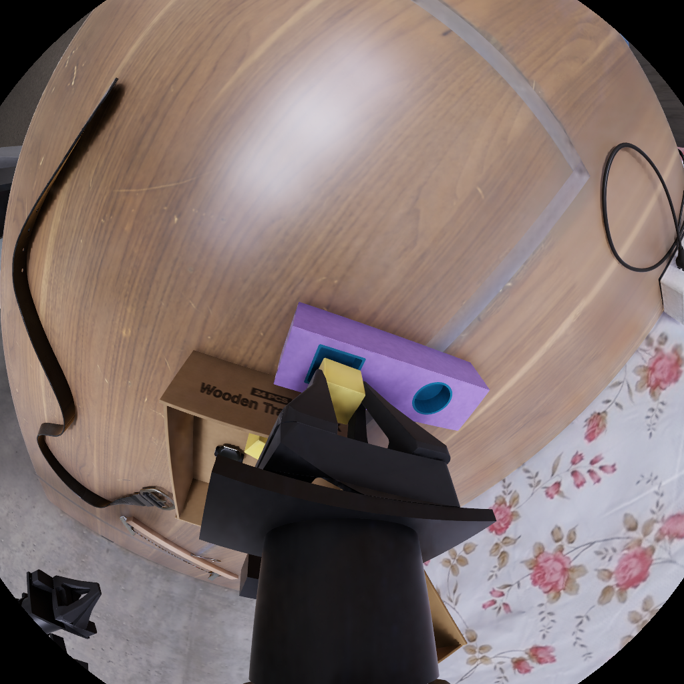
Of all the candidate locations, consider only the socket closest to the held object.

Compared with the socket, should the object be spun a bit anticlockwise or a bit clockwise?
anticlockwise
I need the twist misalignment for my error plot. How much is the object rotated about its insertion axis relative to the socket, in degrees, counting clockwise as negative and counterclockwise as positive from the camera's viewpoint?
-4°
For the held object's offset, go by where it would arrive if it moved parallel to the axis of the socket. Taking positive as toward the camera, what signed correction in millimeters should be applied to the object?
+4.0 mm
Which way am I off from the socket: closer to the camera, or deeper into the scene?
Deeper into the scene.
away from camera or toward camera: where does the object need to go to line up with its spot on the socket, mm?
toward camera, 4.0 mm
